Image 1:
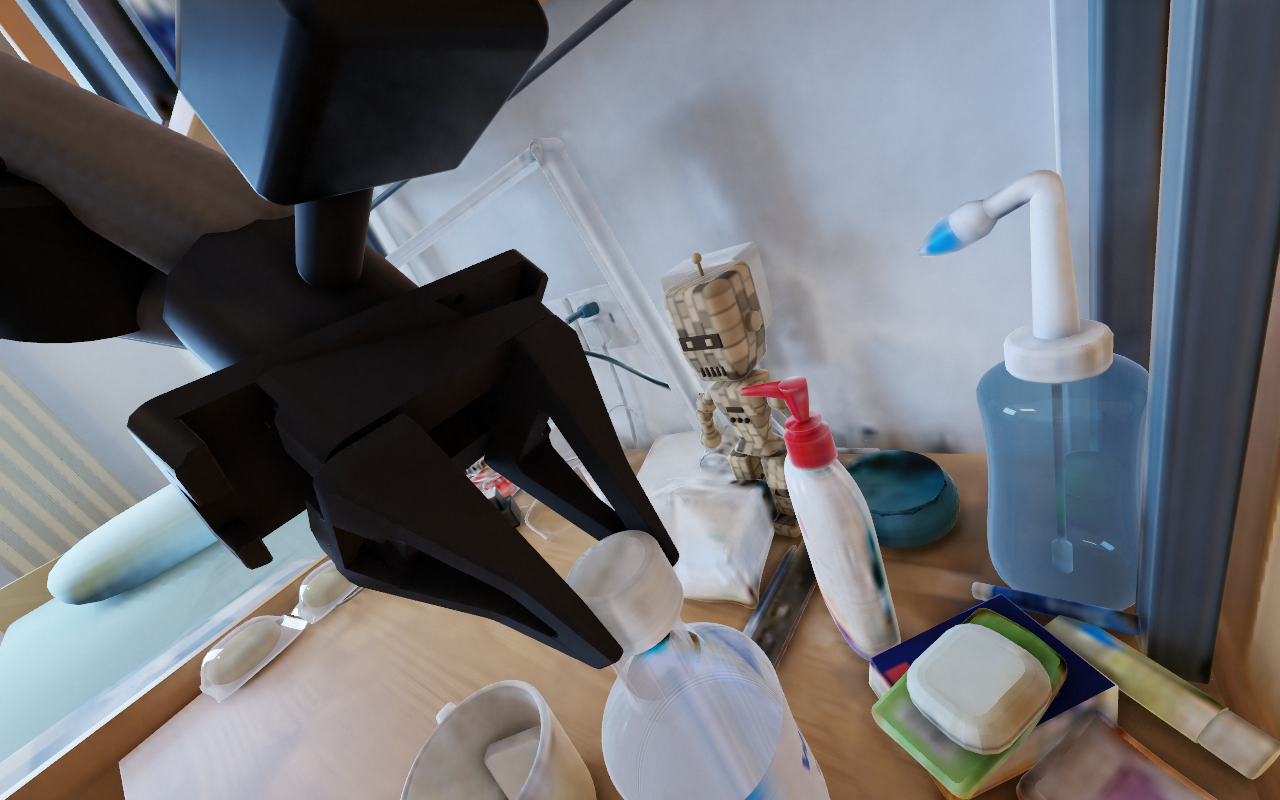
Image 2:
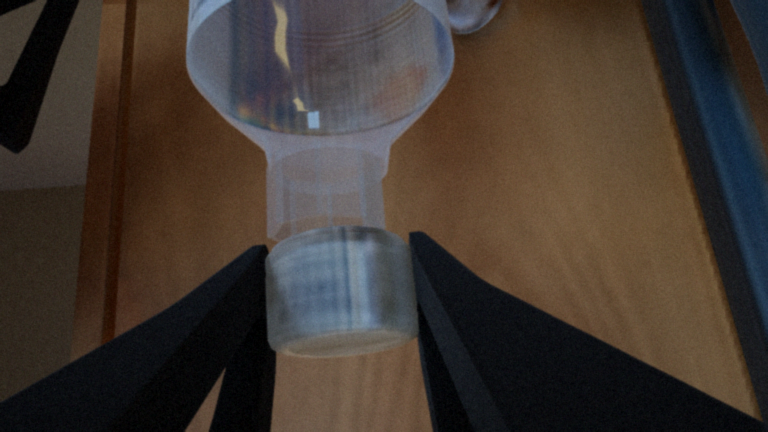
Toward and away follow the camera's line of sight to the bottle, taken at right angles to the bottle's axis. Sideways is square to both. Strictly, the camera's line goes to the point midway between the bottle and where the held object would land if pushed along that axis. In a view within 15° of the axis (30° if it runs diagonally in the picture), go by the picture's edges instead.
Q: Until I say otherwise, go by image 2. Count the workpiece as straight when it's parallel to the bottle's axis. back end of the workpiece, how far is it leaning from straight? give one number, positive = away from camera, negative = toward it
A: -4.1°
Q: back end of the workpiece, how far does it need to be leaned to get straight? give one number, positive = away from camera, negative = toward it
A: +4.1°
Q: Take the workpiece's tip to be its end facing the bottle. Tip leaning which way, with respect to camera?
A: Away from the camera.
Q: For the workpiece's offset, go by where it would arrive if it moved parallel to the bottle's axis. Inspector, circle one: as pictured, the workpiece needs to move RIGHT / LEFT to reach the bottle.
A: Left
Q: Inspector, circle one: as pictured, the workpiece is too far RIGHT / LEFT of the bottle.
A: Right
